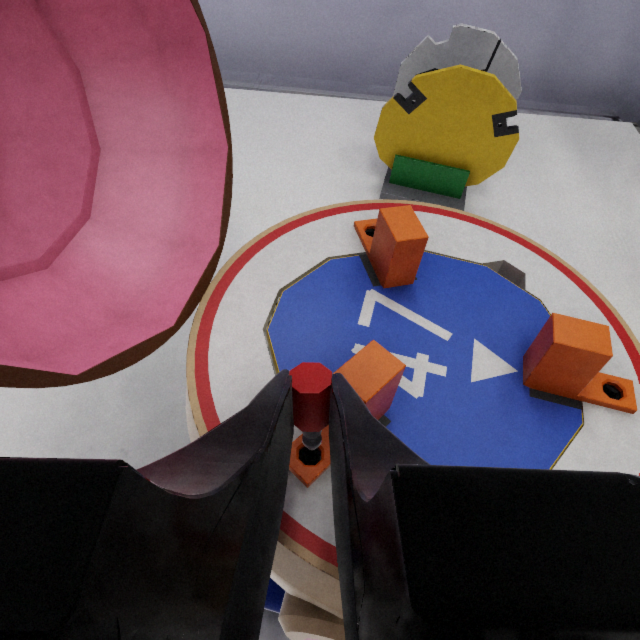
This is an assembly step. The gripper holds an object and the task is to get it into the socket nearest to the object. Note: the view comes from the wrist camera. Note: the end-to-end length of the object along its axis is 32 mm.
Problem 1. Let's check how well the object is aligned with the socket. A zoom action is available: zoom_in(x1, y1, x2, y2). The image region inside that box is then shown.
zoom_in(220, 360, 370, 510)
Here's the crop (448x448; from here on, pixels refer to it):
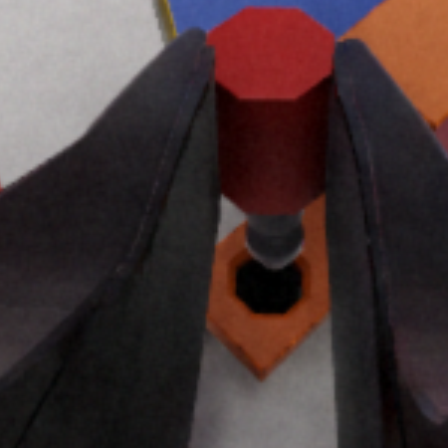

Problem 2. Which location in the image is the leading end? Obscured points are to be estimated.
(275, 261)

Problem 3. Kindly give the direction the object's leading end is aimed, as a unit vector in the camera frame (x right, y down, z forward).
[0.01, 0.77, 0.64]

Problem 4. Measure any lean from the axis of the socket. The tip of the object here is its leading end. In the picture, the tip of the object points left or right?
right

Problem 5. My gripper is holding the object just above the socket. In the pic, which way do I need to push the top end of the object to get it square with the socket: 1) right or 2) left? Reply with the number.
1

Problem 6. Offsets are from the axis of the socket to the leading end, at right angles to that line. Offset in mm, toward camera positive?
2.2 mm

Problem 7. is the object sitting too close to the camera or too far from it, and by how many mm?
too close to the camera, 2.2 mm

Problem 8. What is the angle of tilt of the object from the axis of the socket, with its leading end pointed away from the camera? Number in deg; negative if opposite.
-11

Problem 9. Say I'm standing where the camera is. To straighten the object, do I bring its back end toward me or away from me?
Toward

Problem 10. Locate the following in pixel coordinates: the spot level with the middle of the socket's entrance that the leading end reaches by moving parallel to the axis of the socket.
(269, 298)

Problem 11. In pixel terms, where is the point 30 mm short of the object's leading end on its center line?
(269, 62)

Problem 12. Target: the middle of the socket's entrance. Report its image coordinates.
(269, 279)

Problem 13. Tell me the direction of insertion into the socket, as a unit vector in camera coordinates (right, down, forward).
[-0.09, 0.63, 0.78]

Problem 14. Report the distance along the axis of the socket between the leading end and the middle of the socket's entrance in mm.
9.3 mm

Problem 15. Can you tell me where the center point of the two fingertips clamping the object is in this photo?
(271, 21)

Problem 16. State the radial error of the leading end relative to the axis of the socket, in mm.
2.3 mm
